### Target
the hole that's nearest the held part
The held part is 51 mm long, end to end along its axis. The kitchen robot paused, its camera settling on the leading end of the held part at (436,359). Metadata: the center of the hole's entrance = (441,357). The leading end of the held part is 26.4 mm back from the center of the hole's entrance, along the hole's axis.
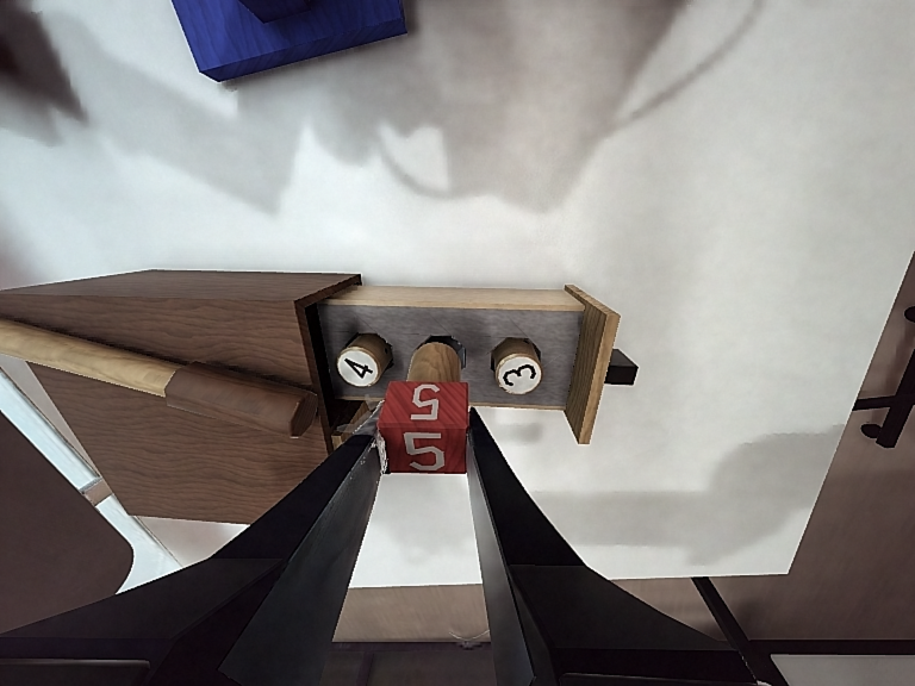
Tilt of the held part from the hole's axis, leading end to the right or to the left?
left
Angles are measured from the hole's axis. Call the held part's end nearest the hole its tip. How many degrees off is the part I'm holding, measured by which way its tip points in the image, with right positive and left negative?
-7°
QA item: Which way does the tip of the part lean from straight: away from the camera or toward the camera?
The tip leans 12° toward the camera.
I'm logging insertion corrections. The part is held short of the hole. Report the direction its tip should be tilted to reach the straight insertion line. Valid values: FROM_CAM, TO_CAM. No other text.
FROM_CAM
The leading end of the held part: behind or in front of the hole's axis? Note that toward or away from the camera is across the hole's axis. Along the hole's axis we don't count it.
in front
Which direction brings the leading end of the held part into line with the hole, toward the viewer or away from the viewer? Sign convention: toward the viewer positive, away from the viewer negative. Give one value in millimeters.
-12
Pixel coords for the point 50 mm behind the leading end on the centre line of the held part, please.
(425,450)
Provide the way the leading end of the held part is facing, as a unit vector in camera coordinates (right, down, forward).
[0.02, -0.60, 0.80]
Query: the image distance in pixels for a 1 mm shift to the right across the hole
1.7
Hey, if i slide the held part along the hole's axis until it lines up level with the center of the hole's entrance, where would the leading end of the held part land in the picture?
(443,339)
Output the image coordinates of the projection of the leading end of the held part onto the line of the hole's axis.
(435,380)
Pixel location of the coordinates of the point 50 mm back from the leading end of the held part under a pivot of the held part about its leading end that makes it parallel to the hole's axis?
(415,425)
